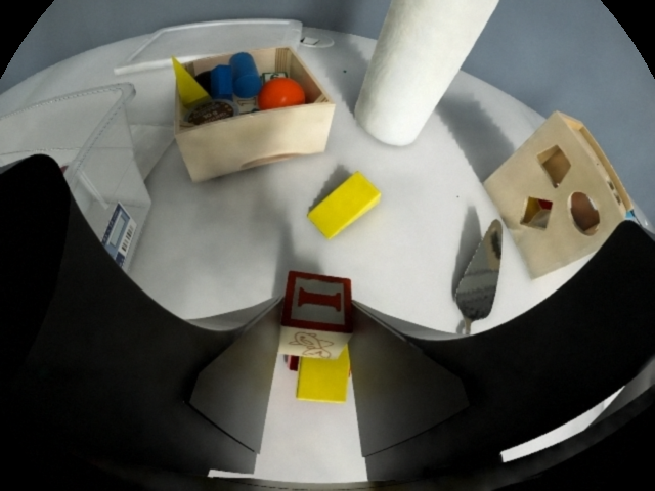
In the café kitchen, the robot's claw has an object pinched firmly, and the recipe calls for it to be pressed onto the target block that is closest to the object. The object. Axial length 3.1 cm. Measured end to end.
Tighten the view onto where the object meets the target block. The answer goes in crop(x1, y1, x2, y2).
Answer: crop(180, 230, 420, 470)
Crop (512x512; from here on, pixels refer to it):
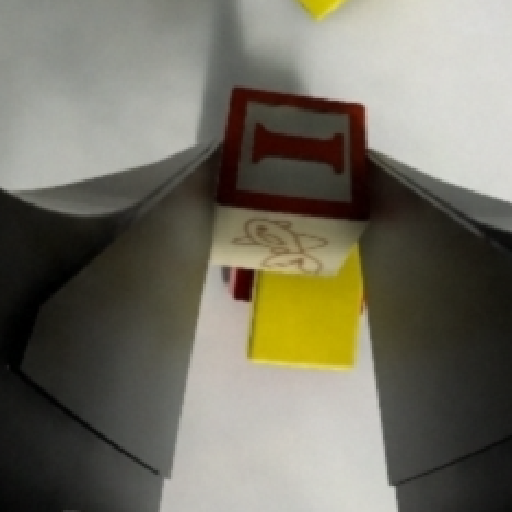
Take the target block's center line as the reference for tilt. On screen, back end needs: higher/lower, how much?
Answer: Lower, 23°
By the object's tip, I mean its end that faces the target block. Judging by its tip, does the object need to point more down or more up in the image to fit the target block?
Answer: up
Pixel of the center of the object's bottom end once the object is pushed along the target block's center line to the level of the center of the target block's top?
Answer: [272, 219]
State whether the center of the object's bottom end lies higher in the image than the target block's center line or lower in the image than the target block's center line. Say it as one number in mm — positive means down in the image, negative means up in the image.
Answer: -10.8
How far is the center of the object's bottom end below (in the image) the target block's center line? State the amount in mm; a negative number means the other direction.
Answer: -10.8
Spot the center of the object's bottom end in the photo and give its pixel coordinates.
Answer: [276, 217]
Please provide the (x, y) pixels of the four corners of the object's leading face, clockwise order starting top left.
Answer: [222, 159], [336, 174], [336, 278], [208, 264]
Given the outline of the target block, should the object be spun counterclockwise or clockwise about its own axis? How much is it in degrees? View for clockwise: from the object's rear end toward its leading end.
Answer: 1° clockwise
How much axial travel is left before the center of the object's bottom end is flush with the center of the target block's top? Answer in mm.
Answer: Hard to tell from nearly end-on: roughly 0 to 14 mm. A look from the side would settle it.
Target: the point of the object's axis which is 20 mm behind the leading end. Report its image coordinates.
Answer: [289, 177]
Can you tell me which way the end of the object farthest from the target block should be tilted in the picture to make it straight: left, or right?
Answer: Left
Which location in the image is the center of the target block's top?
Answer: [314, 260]
